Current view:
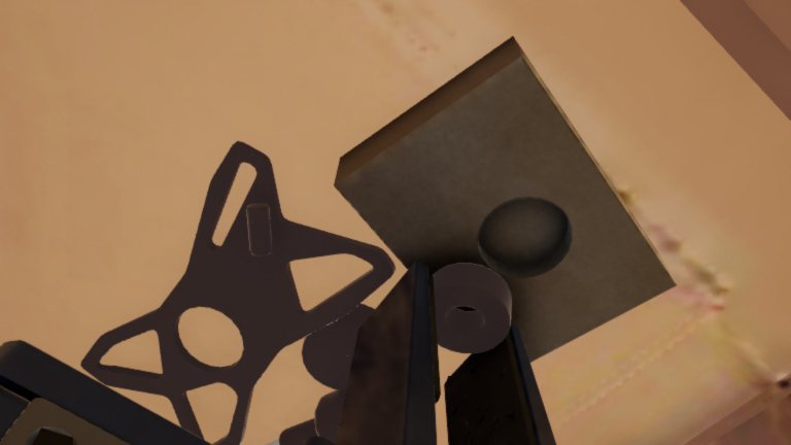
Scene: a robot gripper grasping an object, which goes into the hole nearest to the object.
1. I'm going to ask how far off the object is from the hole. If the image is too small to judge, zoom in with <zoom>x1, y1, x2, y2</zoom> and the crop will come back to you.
<zoom>390, 95, 740, 445</zoom>
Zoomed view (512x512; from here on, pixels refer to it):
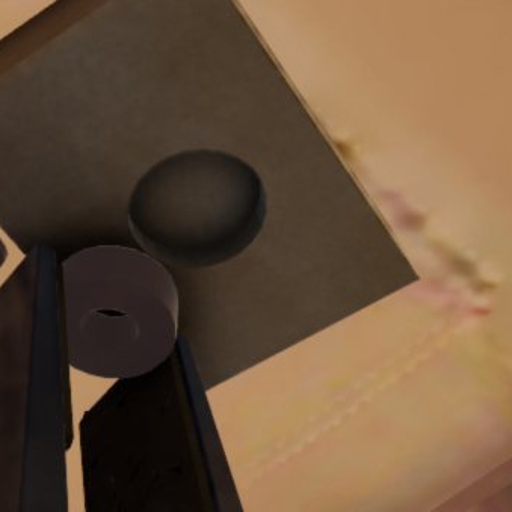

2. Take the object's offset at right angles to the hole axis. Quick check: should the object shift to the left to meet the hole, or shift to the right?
It should shift to the right.

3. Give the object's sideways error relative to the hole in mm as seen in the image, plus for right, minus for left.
-17 mm

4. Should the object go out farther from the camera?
No

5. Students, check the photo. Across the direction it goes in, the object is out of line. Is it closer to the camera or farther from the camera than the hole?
Farther

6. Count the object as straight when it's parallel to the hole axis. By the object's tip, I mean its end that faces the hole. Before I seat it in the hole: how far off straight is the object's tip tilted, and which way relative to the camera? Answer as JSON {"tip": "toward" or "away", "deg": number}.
{"tip": "toward", "deg": 4}

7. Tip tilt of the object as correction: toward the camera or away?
As correction, the tip should be tilted 4° away from the camera.
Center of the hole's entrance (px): (197, 210)
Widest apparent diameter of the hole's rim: 141 px
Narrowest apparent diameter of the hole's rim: 117 px
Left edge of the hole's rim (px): (128, 222)
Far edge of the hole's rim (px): (205, 267)
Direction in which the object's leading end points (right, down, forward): [0.16, -0.57, 0.81]
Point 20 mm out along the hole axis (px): (213, 275)
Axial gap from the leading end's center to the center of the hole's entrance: 3 mm
